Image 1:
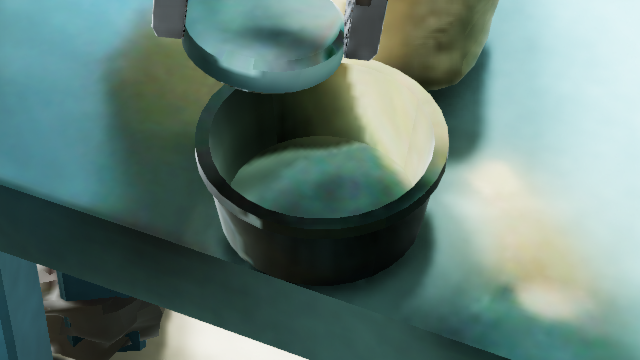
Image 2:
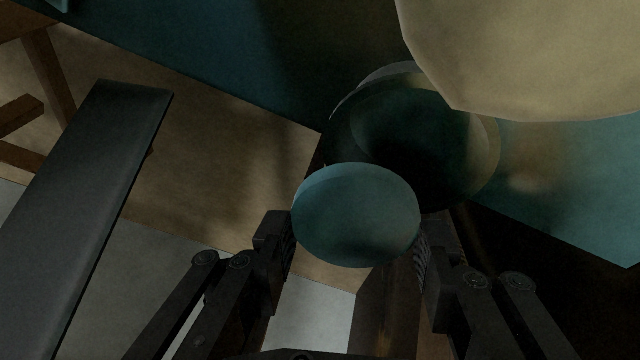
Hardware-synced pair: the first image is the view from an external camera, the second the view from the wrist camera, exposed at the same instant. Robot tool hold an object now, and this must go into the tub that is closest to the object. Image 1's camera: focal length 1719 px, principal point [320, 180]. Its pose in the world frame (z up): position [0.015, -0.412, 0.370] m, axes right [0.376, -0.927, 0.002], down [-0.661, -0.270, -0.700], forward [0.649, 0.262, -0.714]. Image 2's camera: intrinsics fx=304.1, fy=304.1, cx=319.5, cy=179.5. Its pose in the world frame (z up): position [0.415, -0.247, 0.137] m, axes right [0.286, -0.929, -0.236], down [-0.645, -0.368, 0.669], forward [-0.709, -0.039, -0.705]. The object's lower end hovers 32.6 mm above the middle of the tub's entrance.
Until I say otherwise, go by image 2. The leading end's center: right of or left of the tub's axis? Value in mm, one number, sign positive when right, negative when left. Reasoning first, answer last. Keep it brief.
Leading end at [354, 208], tub at [404, 158]
Gap along the axis ≈ 32.6 mm
Pushed straight in, it lands at [365, 153]
Its miss has a component of 38.3 px left
Scale that way ≈ 2.36 px/mm
Offset = 38.3 / 2.36 = 16.2 mm
Answer: -16.2
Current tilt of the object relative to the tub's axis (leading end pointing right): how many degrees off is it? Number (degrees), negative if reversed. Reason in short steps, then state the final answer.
Leading end at [354, 208]
10 mm back along its center line: [353, 229]
If it were straight, that would be at [349, 230]
The difference has a component of 3.7 px right
At about 2.98 px/mm, that's 3.7 / 2.98 = 1.2 mm
Its rear end leans asin(1.2 / 10) = 7° that way, so its leading end points left
Answer: -7
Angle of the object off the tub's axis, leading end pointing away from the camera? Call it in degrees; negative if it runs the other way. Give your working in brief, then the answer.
If it were straight, the object would be seen about 49° from end-on
It's seen about 43° from end-on
Its rear end leans 49 - 43 = 6° closer to the camera, so its leading end points farther from the camera
Answer: 6
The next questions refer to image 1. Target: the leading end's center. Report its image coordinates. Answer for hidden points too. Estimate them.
[261, 47]
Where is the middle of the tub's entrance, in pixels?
[321, 136]
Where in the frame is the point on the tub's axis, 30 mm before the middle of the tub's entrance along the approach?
[321, 56]
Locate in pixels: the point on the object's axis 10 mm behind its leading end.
[266, 17]
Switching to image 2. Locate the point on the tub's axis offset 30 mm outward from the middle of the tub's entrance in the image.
[400, 210]
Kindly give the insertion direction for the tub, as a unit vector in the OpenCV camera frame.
[0.24, -0.67, 0.70]
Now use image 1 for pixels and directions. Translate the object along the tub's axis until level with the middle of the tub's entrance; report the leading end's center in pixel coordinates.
[264, 134]
